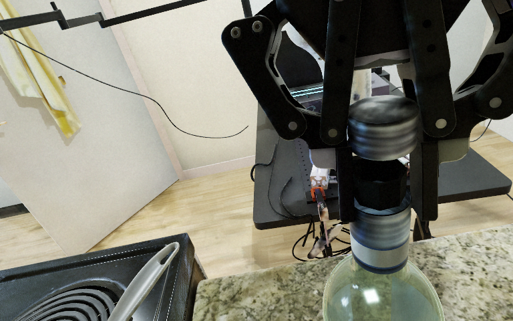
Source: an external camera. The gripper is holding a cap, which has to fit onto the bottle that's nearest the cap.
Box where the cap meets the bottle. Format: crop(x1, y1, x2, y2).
crop(310, 80, 430, 200)
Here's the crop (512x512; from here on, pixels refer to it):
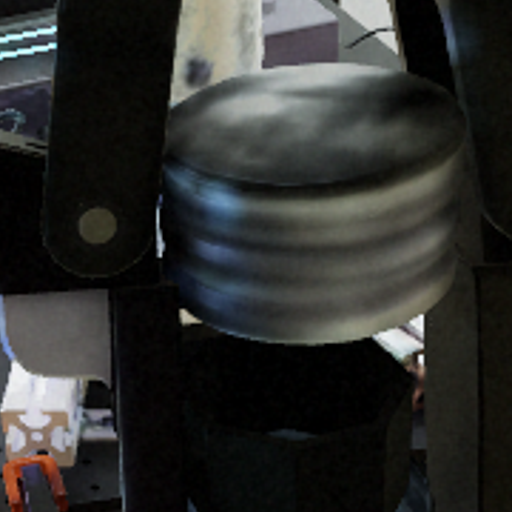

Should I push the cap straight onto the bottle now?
Not yet. Move the cap 8.1 mm toward the camera. Then slide it straight on.

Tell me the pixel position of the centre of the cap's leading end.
(302, 270)

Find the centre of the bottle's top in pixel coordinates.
(290, 379)

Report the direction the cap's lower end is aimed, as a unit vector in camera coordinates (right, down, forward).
[0.22, 0.82, 0.52]

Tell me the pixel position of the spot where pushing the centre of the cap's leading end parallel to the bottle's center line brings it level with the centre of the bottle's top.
(303, 338)
